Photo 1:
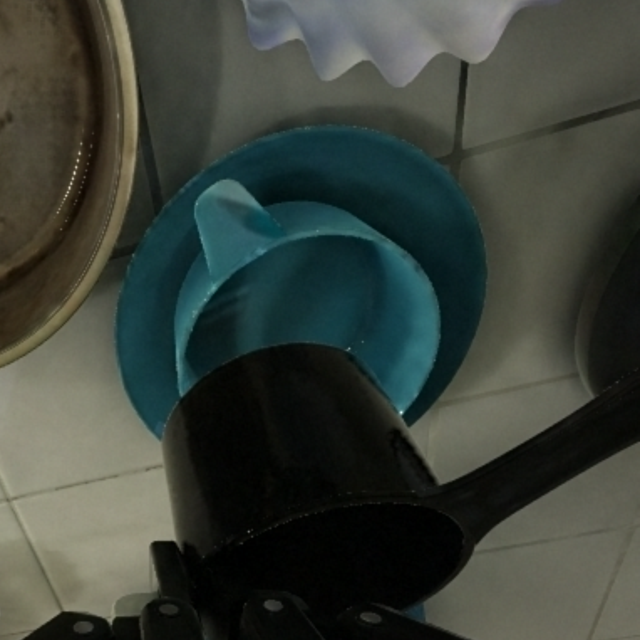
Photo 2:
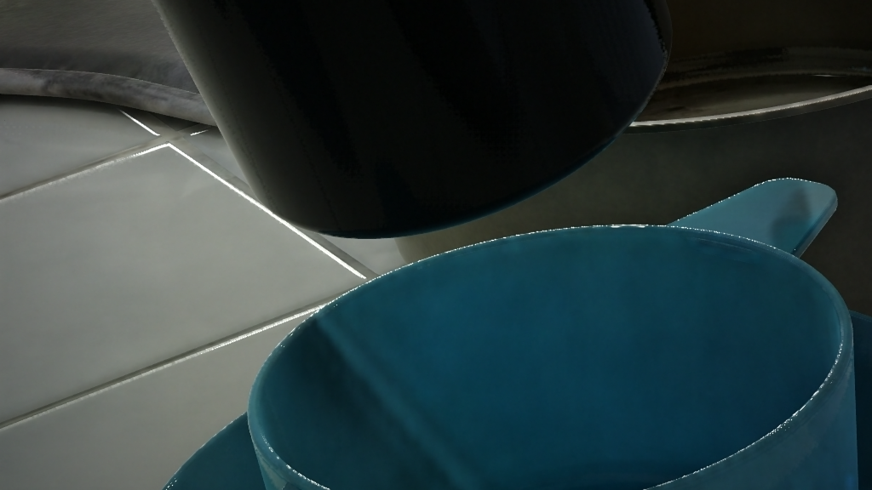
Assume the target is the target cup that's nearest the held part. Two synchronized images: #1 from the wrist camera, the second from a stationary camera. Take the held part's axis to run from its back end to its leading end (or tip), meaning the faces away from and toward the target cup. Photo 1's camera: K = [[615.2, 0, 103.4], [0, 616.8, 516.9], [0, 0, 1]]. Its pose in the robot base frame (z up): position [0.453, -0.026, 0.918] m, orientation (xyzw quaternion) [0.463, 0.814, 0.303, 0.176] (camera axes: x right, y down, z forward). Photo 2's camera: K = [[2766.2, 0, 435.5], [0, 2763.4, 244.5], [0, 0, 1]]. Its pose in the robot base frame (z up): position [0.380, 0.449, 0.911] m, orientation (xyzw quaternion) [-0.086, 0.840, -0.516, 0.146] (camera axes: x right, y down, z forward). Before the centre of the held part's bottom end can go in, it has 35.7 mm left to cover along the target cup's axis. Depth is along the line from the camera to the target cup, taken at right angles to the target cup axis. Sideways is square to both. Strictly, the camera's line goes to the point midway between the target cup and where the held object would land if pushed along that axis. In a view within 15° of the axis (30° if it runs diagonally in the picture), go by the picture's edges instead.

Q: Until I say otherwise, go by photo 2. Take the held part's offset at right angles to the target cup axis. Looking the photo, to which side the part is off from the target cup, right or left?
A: Left
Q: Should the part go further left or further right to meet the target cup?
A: right
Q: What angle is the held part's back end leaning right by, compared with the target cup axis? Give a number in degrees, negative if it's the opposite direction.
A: -11.2
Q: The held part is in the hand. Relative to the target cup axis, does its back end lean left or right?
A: left
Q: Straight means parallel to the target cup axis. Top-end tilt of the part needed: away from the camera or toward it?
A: The top end needs tilting 8.4° away from the camera.
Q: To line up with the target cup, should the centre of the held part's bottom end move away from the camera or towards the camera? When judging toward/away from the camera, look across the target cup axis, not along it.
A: towards
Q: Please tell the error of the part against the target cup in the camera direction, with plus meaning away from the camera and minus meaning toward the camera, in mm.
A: +20.1 mm
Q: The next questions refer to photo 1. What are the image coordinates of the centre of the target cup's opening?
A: [306, 365]
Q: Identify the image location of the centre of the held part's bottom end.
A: [266, 425]
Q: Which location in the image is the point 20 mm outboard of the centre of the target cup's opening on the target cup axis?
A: [320, 392]
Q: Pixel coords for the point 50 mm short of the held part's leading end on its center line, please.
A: [311, 552]
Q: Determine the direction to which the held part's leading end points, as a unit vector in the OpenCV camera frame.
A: [-0.10, -0.80, 0.59]
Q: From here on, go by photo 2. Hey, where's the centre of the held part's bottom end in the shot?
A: [462, 108]
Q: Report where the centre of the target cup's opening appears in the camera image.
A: [548, 359]
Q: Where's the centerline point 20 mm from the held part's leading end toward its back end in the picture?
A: [418, 3]
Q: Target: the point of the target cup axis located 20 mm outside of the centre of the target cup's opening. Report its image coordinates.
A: [529, 244]
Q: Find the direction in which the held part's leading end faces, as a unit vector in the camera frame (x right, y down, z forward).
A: [0.34, 0.77, 0.54]
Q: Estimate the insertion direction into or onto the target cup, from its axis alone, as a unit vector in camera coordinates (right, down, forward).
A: [0.16, 0.89, 0.43]
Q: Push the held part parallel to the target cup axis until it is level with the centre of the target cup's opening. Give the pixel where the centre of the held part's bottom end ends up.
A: [496, 308]
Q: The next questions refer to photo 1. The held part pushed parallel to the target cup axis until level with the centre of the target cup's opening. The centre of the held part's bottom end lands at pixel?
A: [247, 372]
